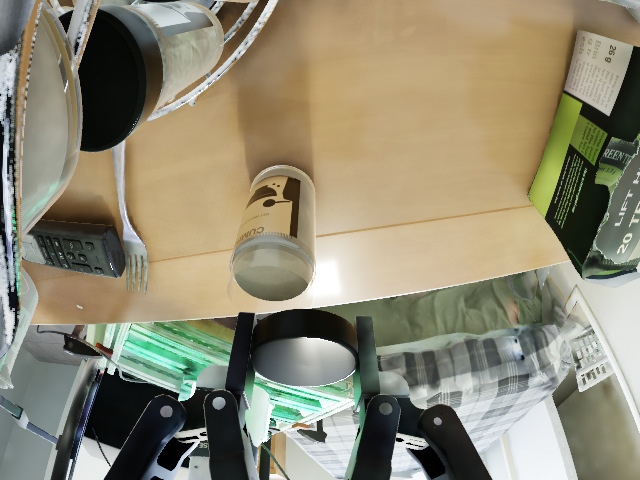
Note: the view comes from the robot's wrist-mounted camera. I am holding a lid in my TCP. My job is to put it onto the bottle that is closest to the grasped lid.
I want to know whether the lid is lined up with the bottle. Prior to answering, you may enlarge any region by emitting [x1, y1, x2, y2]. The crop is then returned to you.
[180, 160, 420, 400]
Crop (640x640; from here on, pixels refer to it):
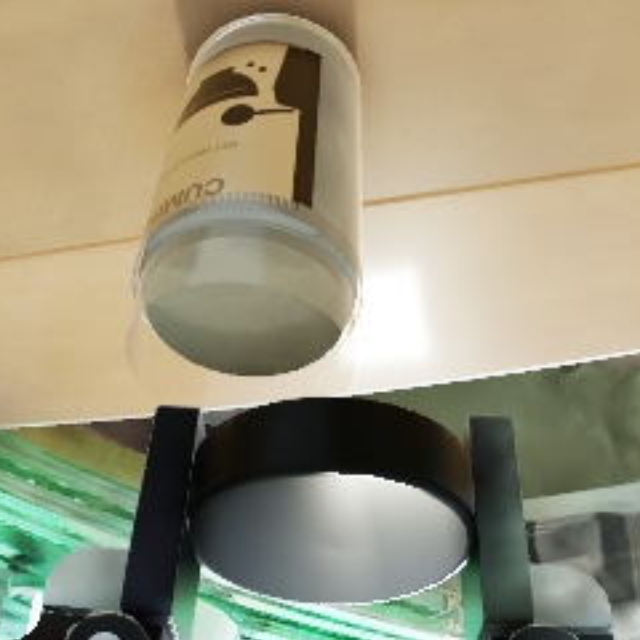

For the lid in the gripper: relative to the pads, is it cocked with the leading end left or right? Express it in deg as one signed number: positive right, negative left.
-1

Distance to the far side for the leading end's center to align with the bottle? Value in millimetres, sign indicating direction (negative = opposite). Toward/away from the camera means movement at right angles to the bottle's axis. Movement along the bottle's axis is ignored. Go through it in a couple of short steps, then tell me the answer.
Leading end at (332, 481), bottle at (244, 312)
Gap along the axis ≈ 32.0 mm
Pushed straight on, it lands at (334, 334)
Its miss has a component of 14.7 px to the far side
Scale that way ≈ 3.68 px/mm
Offset = 14.7 / 3.68 = 4.0 mm
Answer: -4.0

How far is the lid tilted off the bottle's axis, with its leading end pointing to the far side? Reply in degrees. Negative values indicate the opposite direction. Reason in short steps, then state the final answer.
Leading end at (332, 481)
10 mm back along its center line: (331, 534)
If it were straight, that would be at (331, 535)
The difference has a component of 0.3 px to the near side
At about 3.07 px/mm, that's 0.3 / 3.07 = 0.1 mm
Its tail end leans asin(0.1 / 10) = 1° that way, so its leading end points to the far side
Answer: +1
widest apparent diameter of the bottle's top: 203 px
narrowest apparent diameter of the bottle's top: 138 px
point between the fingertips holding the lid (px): (333, 437)
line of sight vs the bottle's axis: 47 deg
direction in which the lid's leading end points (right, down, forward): [-0.02, -0.64, 0.77]
